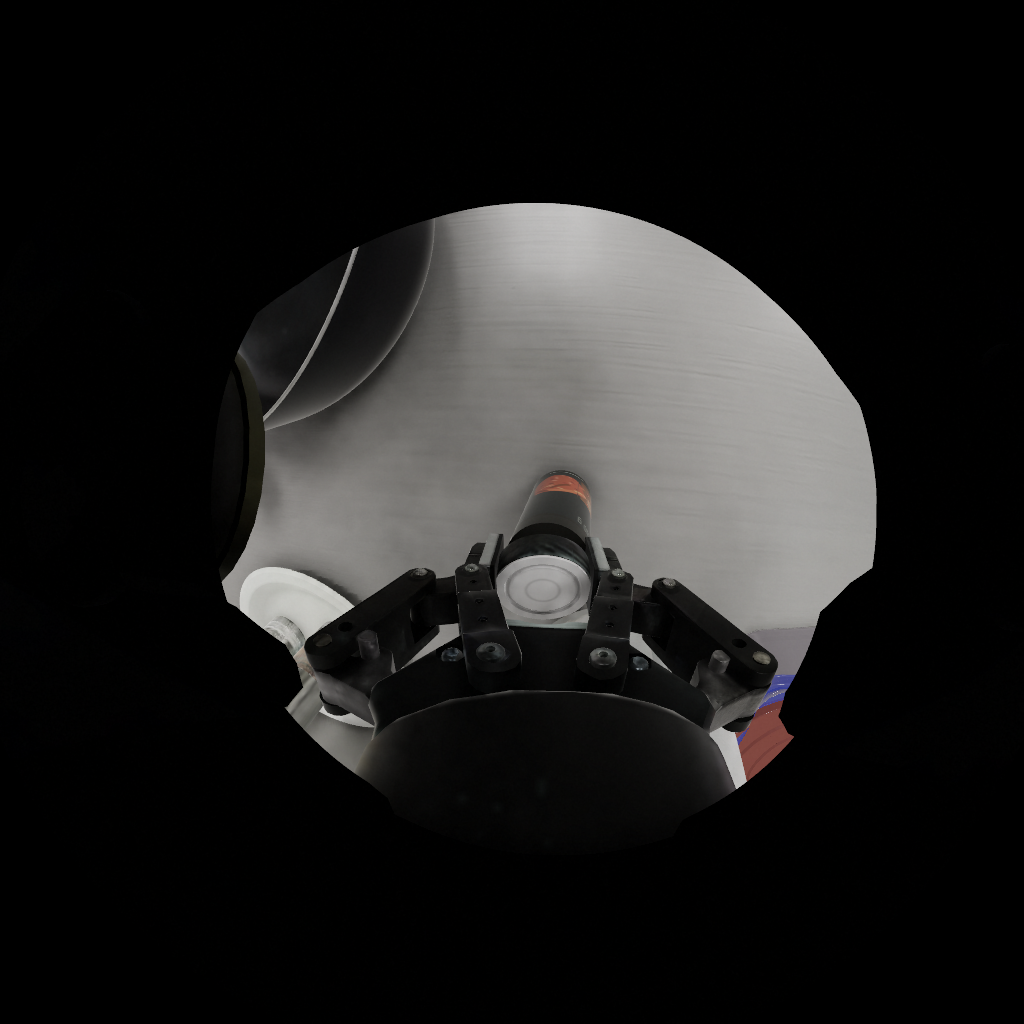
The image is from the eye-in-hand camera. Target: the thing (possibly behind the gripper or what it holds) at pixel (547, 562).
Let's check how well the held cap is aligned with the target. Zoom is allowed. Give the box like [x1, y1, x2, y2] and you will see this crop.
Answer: [460, 480, 620, 640]
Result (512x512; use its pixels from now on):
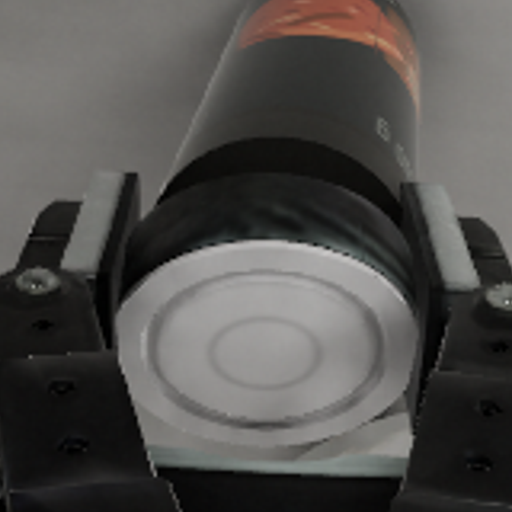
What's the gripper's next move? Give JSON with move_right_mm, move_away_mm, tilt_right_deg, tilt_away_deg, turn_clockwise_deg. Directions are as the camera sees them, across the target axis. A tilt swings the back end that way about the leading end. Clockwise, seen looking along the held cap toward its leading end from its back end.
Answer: {"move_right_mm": 1.1, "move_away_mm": 3.4, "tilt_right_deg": -9, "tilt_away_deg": -15, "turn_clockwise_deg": 0}
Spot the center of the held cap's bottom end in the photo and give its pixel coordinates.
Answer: [266, 283]
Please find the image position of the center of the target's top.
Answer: [279, 262]
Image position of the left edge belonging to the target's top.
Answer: [145, 231]
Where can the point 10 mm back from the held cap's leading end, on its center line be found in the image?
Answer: [265, 338]
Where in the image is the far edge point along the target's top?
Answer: [253, 372]
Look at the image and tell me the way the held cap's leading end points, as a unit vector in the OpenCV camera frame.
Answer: [0.07, -0.62, 0.78]
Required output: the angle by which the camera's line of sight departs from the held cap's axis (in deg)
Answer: 47°
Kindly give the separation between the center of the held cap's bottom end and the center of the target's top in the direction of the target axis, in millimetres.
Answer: 12 mm
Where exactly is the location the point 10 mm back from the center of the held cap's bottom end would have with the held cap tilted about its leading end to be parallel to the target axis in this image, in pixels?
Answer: [256, 322]
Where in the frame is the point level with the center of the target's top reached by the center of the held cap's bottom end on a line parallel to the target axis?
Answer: [276, 240]
